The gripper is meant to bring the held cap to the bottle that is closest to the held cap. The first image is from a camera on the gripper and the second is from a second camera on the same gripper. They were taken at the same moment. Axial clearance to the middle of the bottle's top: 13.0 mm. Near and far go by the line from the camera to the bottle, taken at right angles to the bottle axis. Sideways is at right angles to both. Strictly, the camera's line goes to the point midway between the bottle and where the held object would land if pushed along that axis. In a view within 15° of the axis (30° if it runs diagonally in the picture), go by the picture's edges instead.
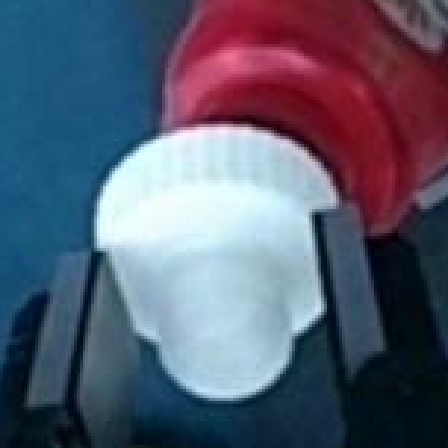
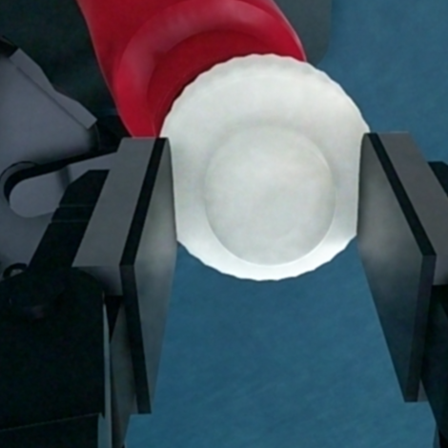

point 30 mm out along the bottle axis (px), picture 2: (270, 217)
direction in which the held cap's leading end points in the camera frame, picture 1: [-0.06, -0.68, 0.73]
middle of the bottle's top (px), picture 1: (257, 187)
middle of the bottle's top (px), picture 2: (230, 123)
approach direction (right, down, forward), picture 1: [0.23, -0.40, 0.89]
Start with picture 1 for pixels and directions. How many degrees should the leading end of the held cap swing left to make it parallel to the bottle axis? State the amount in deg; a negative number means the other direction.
-23.1
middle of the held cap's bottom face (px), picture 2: (263, 159)
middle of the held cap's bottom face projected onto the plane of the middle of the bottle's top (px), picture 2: (246, 123)
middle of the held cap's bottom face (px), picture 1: (218, 218)
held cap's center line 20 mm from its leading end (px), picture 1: (223, 310)
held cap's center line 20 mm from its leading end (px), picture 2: (268, 189)
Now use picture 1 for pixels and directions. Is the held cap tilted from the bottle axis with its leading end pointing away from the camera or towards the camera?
towards
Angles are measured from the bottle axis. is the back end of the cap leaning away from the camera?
yes
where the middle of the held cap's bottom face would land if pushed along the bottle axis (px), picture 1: (238, 187)
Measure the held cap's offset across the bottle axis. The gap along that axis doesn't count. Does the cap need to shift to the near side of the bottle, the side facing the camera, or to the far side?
near
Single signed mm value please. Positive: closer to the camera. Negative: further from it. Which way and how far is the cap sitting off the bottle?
-1.9
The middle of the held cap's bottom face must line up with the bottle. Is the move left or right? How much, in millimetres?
2.8 mm right
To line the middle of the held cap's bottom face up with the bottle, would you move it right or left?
right
